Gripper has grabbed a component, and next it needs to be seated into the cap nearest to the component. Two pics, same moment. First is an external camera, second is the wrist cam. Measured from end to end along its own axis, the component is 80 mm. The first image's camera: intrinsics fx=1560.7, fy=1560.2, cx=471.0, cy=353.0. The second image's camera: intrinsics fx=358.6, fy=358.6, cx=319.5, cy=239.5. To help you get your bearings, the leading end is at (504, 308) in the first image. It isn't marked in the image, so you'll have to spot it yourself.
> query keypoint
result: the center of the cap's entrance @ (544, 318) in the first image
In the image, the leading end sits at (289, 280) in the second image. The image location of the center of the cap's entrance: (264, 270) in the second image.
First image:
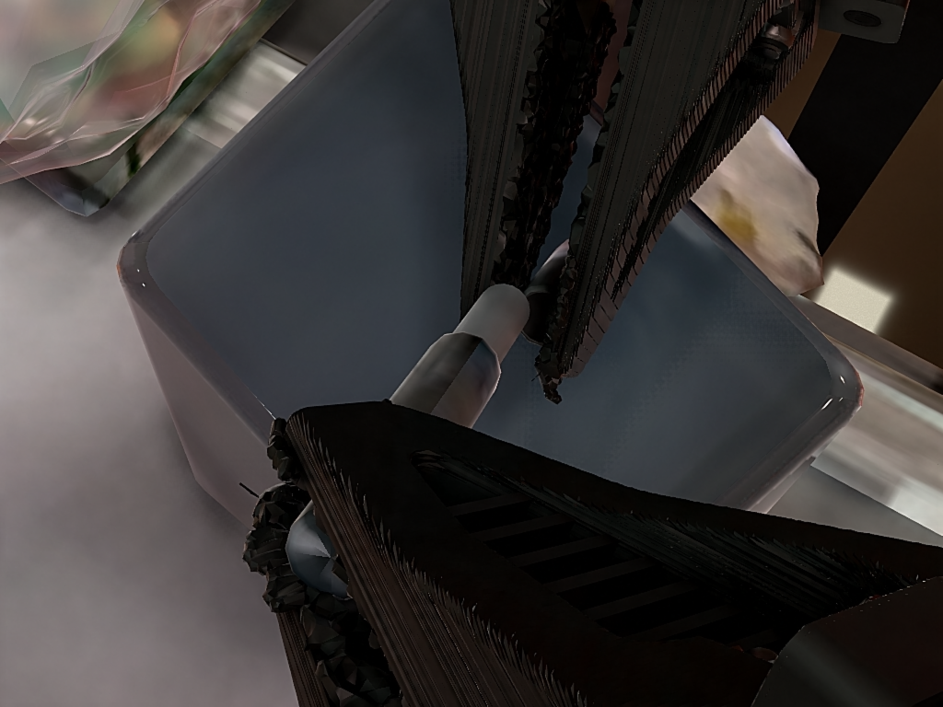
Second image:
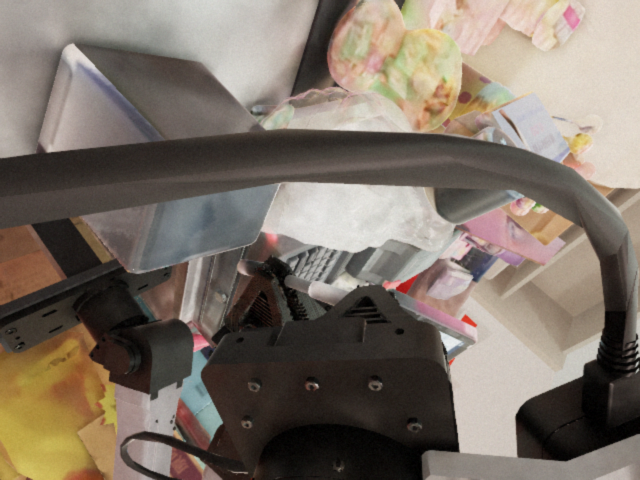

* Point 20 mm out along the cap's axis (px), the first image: (509, 365)
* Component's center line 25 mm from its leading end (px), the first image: (462, 368)
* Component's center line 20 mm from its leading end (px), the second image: (309, 287)
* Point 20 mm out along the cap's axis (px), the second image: (283, 274)
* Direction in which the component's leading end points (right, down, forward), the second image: [-0.69, -0.14, 0.71]
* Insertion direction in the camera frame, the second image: [-0.71, -0.06, 0.70]
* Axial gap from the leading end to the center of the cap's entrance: 17.7 mm
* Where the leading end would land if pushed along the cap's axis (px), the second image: (272, 276)
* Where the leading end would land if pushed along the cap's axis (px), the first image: (535, 269)
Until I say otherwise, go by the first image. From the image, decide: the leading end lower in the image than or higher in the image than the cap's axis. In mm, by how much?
Higher, 8.1 mm
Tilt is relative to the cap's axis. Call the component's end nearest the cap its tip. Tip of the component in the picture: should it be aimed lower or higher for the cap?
higher
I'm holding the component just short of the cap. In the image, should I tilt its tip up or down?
Up
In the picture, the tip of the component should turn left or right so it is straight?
right
